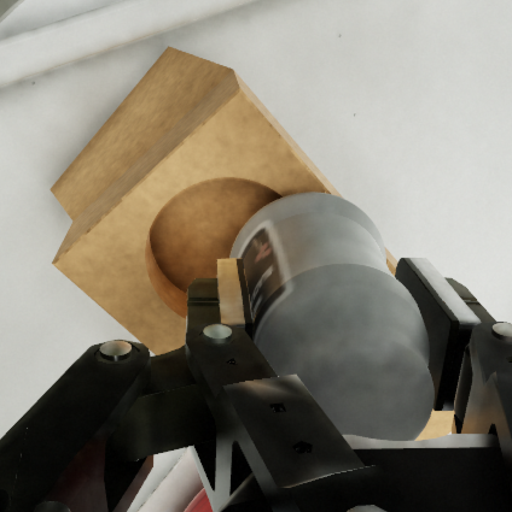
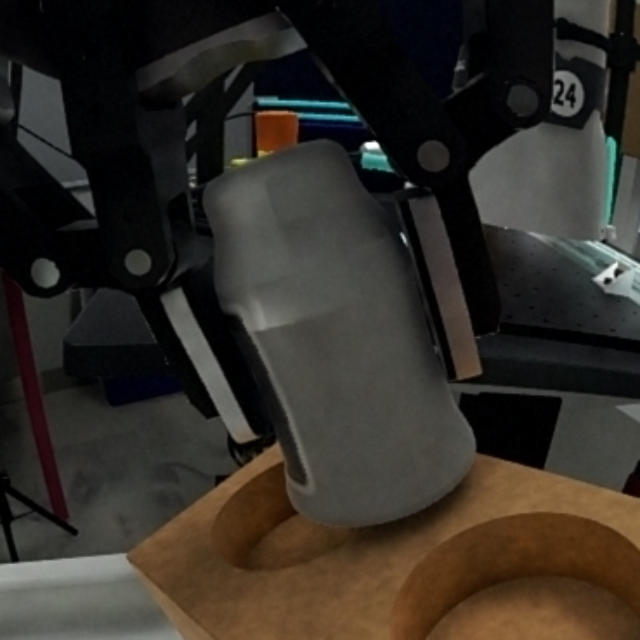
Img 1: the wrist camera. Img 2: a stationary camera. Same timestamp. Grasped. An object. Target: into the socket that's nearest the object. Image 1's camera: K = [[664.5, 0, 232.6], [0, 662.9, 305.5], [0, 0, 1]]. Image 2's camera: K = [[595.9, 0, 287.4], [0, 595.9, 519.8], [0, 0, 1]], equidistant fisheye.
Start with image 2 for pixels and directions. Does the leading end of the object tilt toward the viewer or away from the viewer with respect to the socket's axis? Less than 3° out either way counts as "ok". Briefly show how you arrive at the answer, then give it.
Leading end at (381, 466)
50 mm back along its center line: (305, 256)
If it were straight, that would be at (303, 257)
The difference has a component of 0.2 px away from the viewer
At about 0.99 px/mm, that's 0.2 / 0.99 = 0.2 mm
Its back end leans asin(0.2 / 50) = 0° that way
Answer: ok
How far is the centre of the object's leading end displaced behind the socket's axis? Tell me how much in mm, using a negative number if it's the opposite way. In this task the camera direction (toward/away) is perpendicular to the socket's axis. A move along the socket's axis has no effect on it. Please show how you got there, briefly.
Image 2: leading end at (381, 466), socket at (298, 502)
Image 1: leading end at (306, 267), socket at (227, 257)
Let g be the gap along the axis, d the offset away from image 2's camera, and s the offset to the right in image 2
s ≈ 21.2 mm
In image 2 it looks -0.3 mm out along the axis: 0.85 g + 0.52 d - 0.05 s = -0.3
In image 1 it looks 4.8 mm out along the axis: 0.38 g - 0.92 d - 0.11 s = 4.8
Solving: g = 4.5 mm, d = -5.9 mm
Answer: -5.9
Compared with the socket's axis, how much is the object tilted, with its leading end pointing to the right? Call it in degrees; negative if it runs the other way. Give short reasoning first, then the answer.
Leading end at (381, 466)
50 mm back along its center line: (305, 256)
If it were straight, that would be at (303, 257)
The difference has a component of 2.9 px to the right
At about 5.17 px/mm, that's 2.9 / 5.17 = 0.6 mm
Its back end leans asin(0.6 / 50) = 1° that way, so its leading end points to the left
Answer: -1
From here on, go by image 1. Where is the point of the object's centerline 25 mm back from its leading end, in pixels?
(321, 306)
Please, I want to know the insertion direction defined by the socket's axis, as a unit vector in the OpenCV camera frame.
[-0.04, -0.45, 0.89]
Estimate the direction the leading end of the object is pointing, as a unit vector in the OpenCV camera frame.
[-0.06, -0.44, 0.89]
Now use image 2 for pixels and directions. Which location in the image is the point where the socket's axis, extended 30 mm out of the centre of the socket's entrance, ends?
(248, 395)
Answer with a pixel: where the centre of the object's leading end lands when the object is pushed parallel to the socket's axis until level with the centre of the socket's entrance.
(386, 481)
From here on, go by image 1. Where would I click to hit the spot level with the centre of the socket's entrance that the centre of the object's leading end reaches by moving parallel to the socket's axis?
(304, 260)
